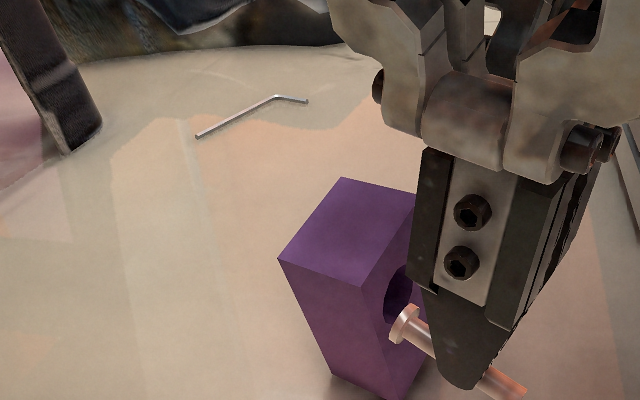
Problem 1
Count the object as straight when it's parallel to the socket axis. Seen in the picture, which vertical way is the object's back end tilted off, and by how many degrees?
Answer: Down, 13°

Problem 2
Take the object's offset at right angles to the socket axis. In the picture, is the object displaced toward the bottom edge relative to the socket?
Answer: Yes

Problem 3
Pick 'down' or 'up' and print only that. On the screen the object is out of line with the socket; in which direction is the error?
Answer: down

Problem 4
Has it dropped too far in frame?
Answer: Yes

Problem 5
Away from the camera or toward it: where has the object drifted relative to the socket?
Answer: Toward it

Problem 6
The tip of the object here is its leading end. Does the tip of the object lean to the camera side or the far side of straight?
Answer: It leans to the camera side, by 8°.

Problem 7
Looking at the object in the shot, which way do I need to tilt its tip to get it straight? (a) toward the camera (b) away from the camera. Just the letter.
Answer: b
